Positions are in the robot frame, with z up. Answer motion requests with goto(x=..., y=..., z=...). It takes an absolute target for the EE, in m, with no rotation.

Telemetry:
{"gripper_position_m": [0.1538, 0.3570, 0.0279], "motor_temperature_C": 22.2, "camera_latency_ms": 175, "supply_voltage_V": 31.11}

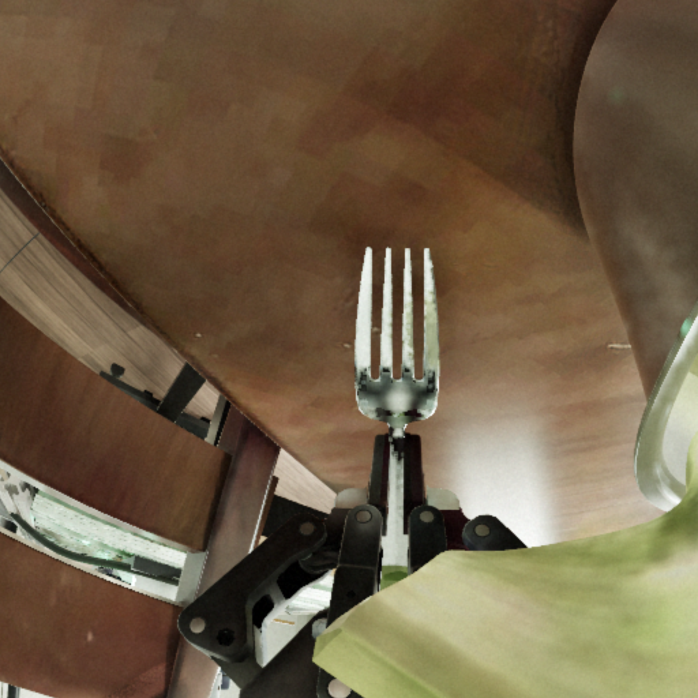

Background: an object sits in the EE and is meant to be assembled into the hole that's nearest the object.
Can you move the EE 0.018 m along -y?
goto(x=0.1538, y=0.3390, z=0.0279)
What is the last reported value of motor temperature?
22.2 C
